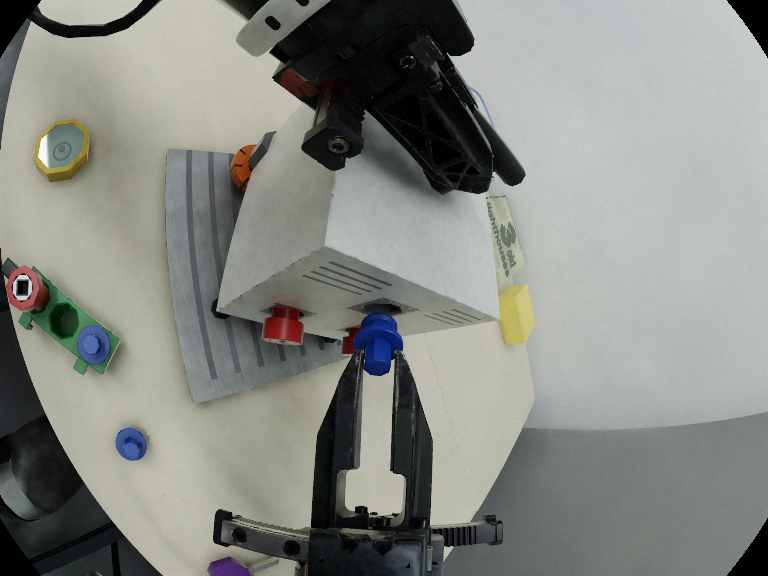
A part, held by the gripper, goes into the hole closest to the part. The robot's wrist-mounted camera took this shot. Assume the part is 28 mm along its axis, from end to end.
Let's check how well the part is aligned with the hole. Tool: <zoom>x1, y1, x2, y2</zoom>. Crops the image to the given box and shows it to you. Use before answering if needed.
<zoom>330, 280, 450, 400</zoom>
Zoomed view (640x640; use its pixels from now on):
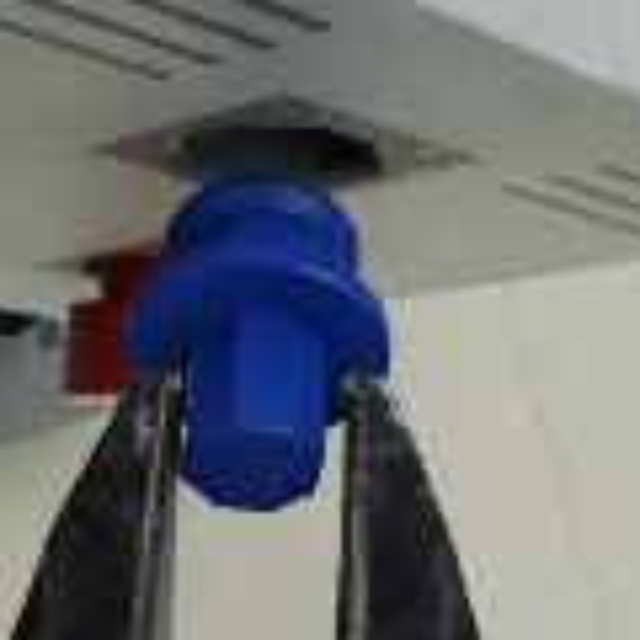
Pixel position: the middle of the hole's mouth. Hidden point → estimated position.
(275, 154)
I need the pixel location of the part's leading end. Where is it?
(261, 235)
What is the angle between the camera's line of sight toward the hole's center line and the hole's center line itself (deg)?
74°
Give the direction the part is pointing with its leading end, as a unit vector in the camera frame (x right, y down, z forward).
[0.02, -0.59, 0.81]
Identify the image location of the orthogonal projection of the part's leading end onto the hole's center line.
(272, 240)
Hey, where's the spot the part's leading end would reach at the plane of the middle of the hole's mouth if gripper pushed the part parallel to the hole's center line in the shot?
(265, 148)
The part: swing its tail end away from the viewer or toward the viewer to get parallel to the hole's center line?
away
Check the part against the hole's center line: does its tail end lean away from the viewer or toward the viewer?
toward
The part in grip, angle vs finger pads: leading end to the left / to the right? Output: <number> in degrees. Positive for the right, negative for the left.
-1
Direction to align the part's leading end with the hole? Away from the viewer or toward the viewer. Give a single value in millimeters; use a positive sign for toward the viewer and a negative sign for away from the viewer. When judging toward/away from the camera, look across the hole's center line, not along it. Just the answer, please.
-2
